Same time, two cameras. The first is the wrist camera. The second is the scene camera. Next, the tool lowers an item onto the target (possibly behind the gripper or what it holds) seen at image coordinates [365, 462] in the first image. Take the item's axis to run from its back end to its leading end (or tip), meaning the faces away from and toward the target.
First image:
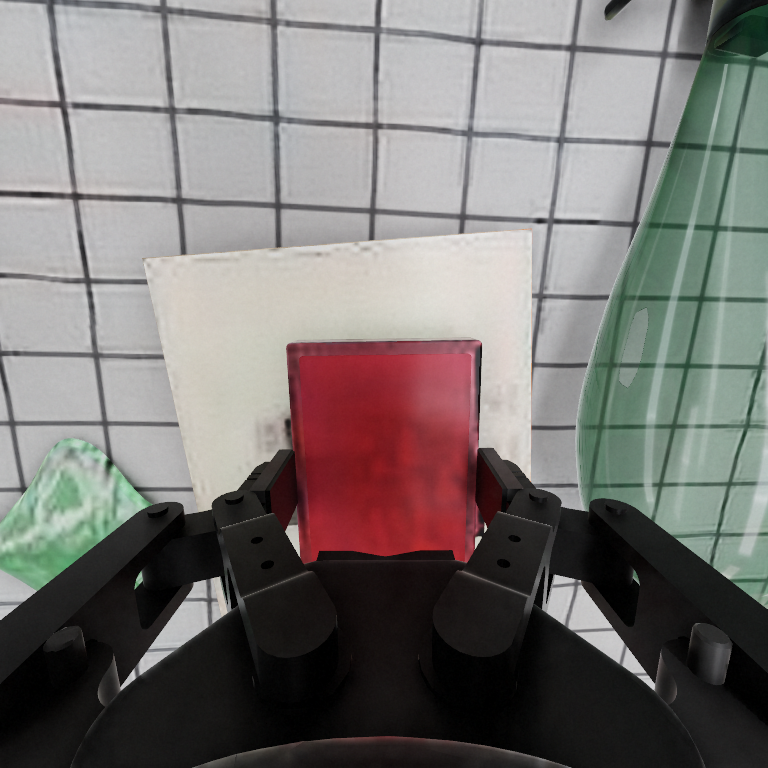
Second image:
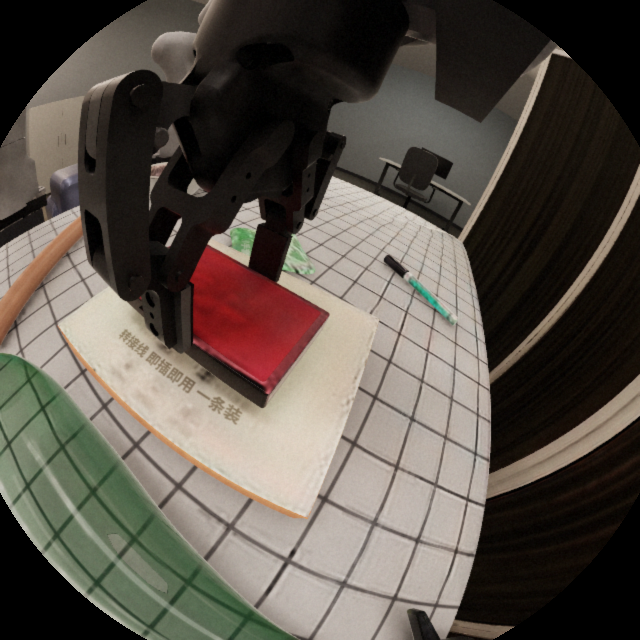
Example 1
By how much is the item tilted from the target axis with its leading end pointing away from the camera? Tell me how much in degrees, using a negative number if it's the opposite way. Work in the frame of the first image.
+1

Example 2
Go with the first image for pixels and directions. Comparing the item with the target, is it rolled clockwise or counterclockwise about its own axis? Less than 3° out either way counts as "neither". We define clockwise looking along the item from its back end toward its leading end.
clockwise

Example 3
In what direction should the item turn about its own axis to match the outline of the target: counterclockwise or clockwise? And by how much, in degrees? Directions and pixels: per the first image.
4° counterclockwise

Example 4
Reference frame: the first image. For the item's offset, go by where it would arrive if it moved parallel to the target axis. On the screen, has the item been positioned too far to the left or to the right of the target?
It has been positioned too far to the right.

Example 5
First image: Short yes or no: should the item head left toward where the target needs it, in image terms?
Yes
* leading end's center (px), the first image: (386, 477)
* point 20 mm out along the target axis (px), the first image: (366, 482)
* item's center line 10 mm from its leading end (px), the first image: (386, 488)
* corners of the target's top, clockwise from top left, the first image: (138, 257), (533, 225), (531, 613), (228, 654)
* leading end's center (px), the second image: (213, 308)
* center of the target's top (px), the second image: (221, 321)
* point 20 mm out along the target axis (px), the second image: (222, 299)
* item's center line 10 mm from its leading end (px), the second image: (215, 295)
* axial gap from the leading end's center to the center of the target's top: 18.9 mm
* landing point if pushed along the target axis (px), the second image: (214, 329)
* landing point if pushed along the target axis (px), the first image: (383, 459)

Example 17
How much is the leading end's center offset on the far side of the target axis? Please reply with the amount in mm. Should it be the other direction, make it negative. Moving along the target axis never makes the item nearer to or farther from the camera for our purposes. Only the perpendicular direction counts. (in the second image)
-7.3
